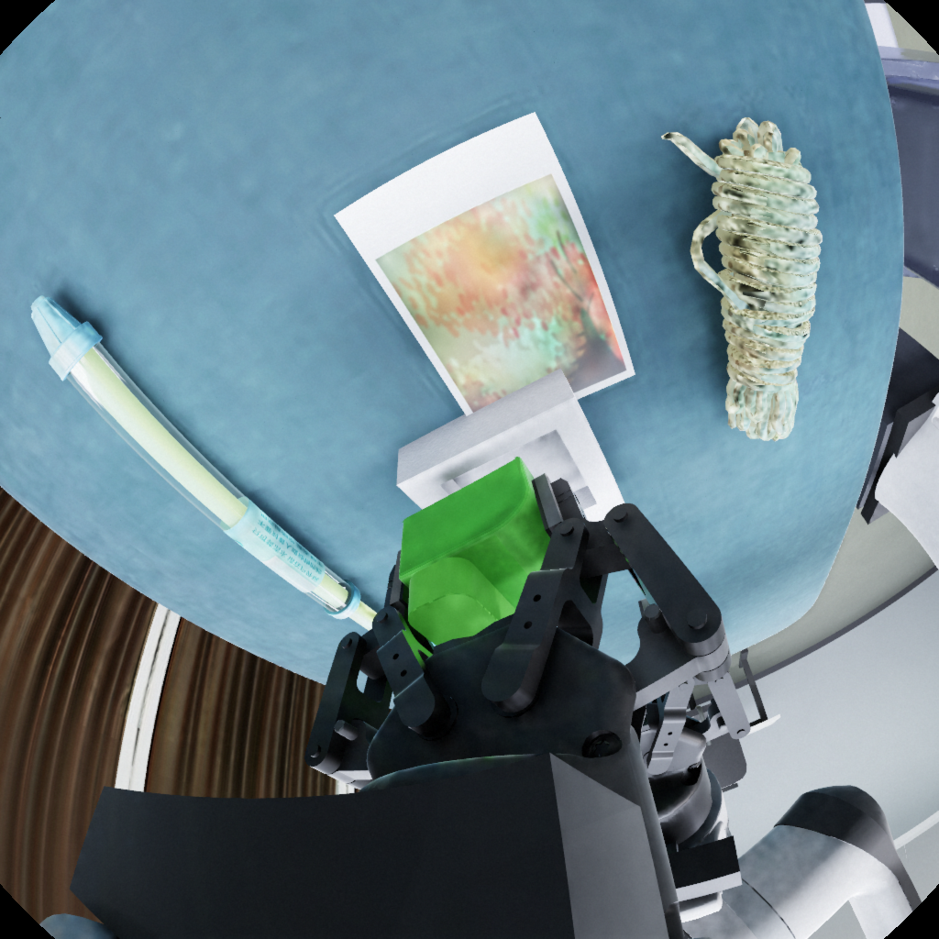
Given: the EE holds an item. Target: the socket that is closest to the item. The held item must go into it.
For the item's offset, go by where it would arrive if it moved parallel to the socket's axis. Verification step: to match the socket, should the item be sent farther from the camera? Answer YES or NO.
YES
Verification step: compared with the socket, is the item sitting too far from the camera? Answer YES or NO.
NO
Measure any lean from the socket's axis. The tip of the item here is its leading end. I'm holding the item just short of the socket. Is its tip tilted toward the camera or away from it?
Away from the camera.
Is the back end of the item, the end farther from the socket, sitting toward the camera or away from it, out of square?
Toward the camera
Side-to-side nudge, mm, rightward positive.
19.1 mm
